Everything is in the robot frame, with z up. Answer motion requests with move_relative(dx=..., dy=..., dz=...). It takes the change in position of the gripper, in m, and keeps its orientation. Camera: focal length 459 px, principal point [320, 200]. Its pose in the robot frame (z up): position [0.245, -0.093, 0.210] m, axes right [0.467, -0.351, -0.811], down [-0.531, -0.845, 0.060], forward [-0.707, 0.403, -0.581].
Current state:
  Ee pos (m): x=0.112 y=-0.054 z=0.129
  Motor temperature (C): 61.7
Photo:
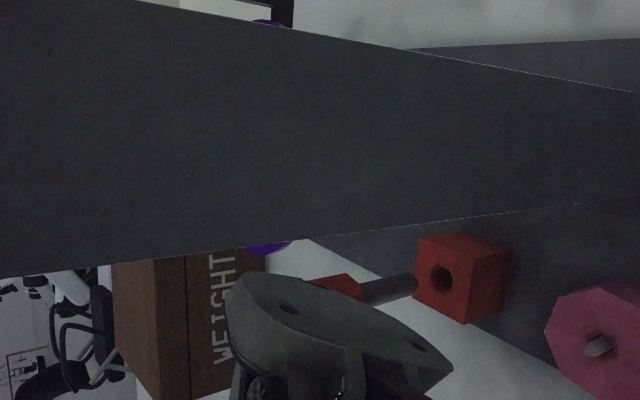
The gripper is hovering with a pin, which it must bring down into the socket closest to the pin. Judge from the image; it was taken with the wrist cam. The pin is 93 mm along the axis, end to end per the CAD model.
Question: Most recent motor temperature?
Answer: 61.7 C

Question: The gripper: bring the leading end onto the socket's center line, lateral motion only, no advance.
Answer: move_relative(dx=0.002, dy=-0.002, dz=0.000)
